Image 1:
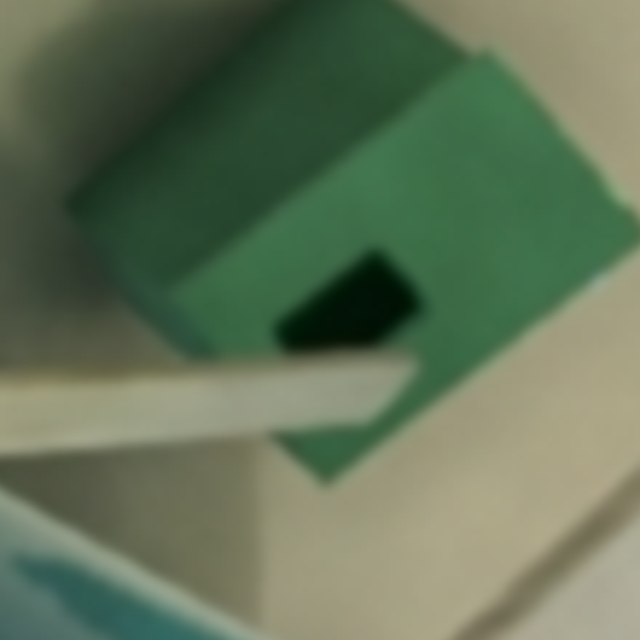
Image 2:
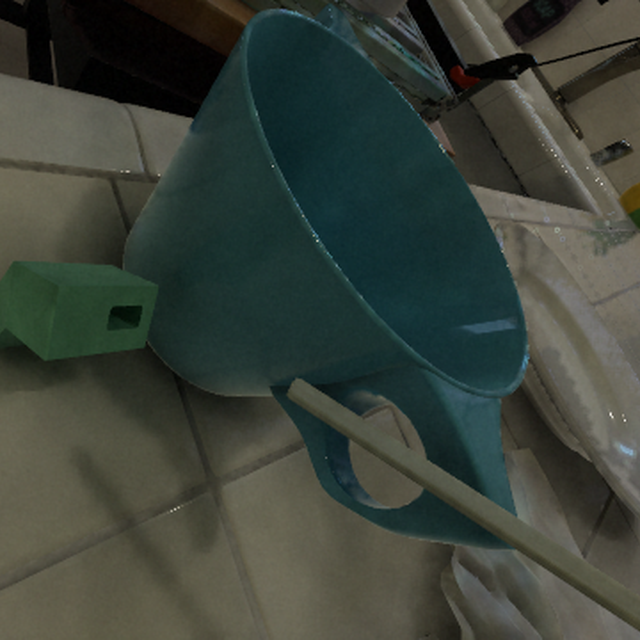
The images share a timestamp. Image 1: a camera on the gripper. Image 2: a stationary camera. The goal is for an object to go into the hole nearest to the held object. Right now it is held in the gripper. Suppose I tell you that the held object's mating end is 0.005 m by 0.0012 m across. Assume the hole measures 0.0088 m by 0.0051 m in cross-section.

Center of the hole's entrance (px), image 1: [351, 319]
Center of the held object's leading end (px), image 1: [390, 384]
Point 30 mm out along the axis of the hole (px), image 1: [376, 328]
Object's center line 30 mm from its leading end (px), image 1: [133, 399]
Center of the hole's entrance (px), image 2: [125, 317]
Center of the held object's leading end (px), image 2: [291, 386]
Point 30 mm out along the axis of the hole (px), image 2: [253, 388]
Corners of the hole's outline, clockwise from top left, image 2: [111, 306], [143, 305], [138, 328], [106, 330]
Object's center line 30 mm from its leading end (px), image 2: [520, 537]
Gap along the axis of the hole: 35 mm
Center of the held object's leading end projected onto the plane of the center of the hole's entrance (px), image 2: [133, 305]
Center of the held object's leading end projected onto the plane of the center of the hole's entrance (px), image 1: [359, 368]
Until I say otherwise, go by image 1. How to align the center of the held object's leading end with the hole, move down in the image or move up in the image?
Up
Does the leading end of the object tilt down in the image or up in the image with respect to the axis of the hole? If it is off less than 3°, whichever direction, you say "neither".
neither
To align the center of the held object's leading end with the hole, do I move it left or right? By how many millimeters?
0 mm
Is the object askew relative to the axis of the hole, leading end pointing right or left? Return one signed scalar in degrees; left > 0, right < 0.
-27
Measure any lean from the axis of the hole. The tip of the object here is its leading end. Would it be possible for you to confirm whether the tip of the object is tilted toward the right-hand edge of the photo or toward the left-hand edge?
It is tilted toward the right-hand edge.
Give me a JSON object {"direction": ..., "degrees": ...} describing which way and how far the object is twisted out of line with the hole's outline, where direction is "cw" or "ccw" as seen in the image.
{"direction": "ccw", "degrees": 9}
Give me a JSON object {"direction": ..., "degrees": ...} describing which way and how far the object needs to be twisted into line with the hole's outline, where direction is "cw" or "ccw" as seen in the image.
{"direction": "cw", "degrees": 9}
